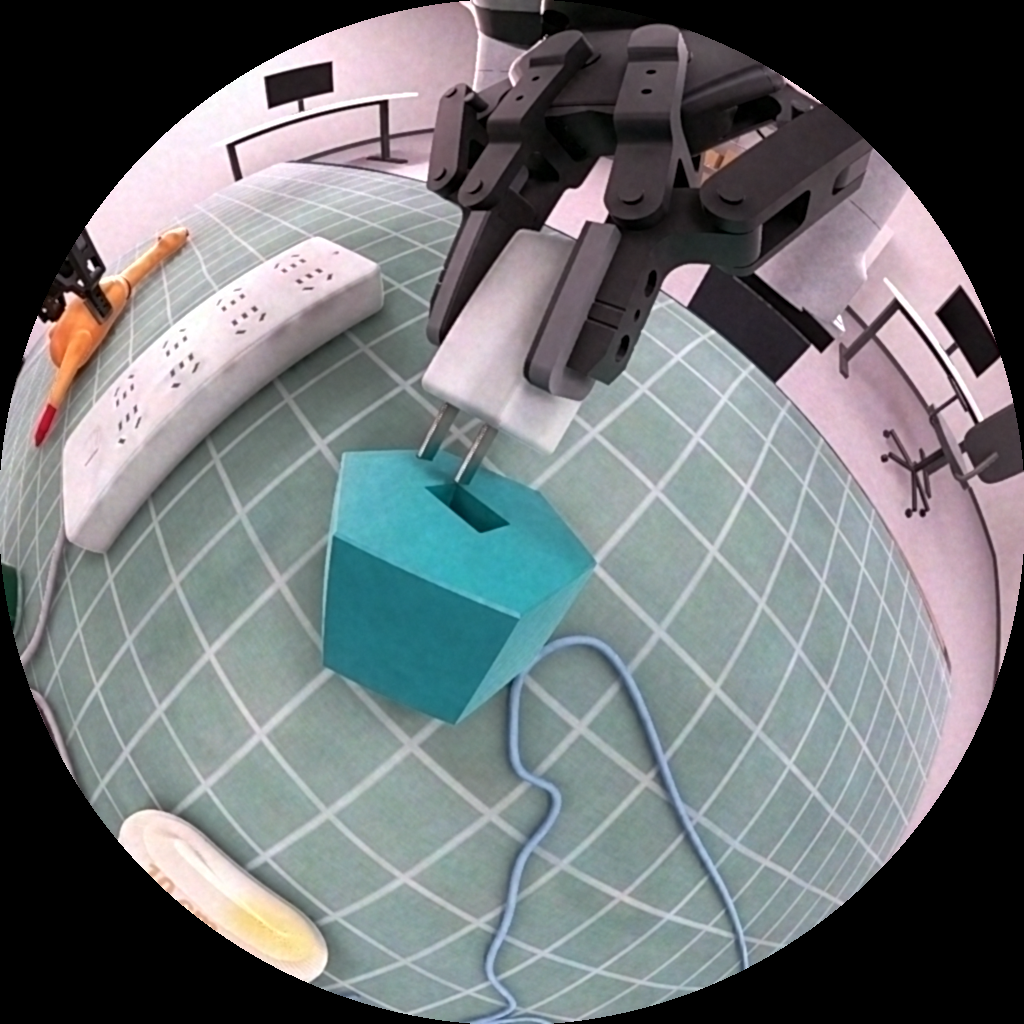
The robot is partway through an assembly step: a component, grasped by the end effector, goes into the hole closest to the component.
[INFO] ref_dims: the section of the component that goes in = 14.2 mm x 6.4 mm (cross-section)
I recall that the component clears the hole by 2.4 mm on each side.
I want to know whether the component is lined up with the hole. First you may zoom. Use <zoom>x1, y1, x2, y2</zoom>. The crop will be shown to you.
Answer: <zoom>270, 270, 610, 610</zoom>
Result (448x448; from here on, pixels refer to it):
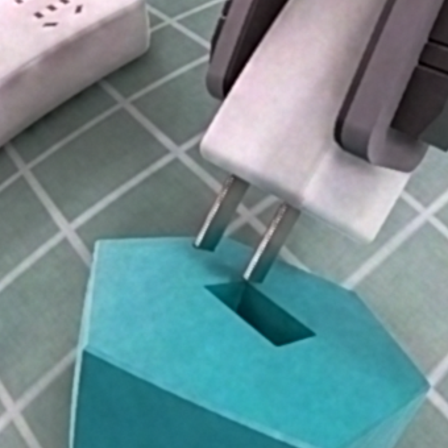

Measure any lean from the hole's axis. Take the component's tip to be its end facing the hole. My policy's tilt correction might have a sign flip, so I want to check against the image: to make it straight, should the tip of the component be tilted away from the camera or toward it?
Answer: The tip should be tilted away from the camera.

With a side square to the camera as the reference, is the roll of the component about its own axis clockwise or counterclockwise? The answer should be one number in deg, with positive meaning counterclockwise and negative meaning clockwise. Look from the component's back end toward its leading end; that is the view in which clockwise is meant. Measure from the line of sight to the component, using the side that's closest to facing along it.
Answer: -31

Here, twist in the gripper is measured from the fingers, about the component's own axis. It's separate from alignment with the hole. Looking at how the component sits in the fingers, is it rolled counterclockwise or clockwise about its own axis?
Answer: counterclockwise

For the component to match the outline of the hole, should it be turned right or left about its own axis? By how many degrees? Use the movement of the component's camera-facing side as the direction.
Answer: left, 8 degrees

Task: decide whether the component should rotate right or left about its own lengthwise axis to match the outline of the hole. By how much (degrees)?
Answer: left, 8 degrees

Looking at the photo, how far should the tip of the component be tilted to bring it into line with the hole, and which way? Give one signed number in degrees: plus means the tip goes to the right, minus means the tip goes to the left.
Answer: 8°

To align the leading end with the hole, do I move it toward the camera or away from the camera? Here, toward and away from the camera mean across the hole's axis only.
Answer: toward

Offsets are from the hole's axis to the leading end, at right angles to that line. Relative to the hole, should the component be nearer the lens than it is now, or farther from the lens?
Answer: Nearer

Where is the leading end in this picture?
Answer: (226, 264)

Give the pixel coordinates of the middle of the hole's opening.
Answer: (259, 310)

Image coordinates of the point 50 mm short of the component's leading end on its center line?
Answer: (357, 39)

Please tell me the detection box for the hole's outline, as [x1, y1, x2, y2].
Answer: [202, 280, 317, 347]

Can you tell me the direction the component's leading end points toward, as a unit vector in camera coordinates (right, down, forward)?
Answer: [-0.49, 0.85, 0.18]

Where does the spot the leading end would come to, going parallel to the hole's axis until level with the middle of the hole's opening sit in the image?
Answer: (222, 274)
